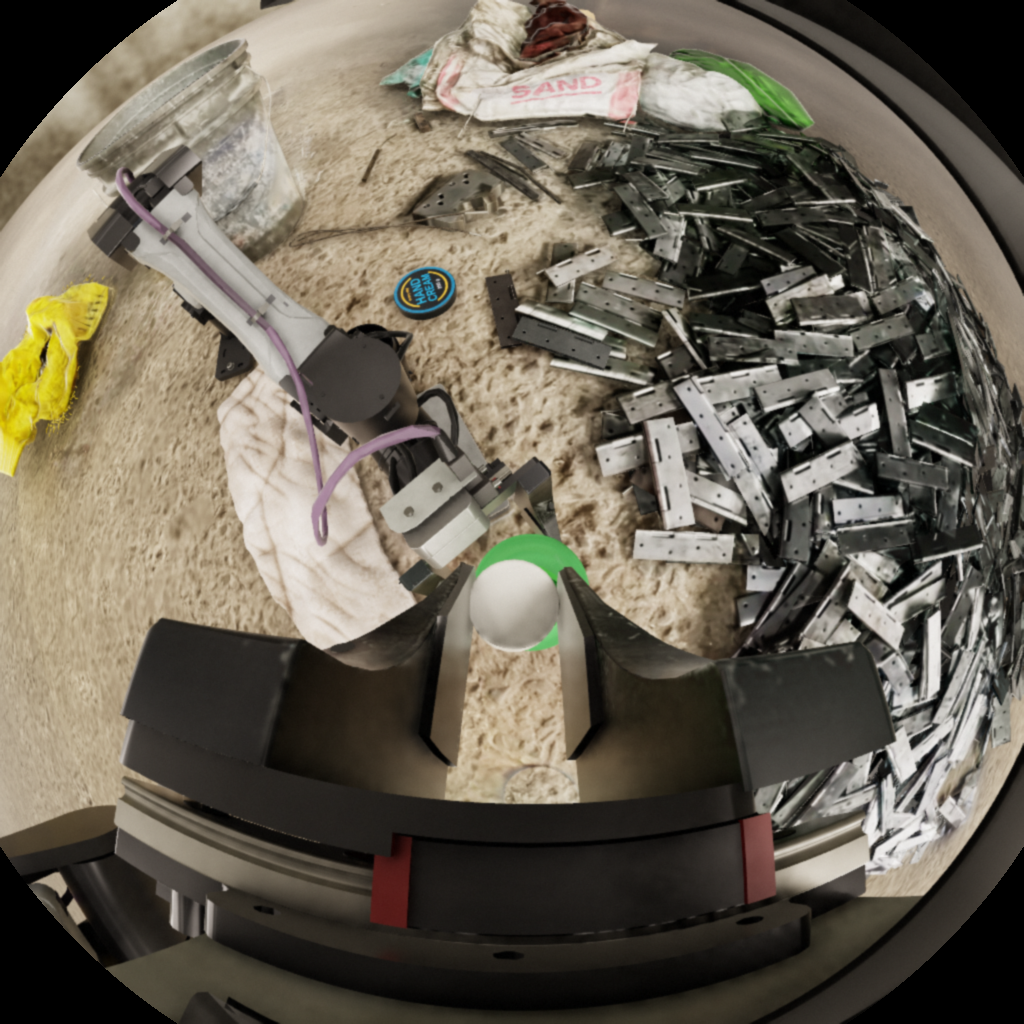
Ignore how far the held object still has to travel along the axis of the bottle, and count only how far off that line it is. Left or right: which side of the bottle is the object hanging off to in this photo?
left
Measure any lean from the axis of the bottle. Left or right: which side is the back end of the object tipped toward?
Right
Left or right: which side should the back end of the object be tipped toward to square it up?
Left
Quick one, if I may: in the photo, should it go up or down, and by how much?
Up, 4.0 mm
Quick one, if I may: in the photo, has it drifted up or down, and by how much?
Down, 4.0 mm
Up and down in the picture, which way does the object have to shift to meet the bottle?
Up
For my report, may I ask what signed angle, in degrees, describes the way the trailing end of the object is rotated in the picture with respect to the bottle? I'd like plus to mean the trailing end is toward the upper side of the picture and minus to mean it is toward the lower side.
+13°
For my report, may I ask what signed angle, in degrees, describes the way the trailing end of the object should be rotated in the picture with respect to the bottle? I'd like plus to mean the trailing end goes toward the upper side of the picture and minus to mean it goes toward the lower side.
-13°
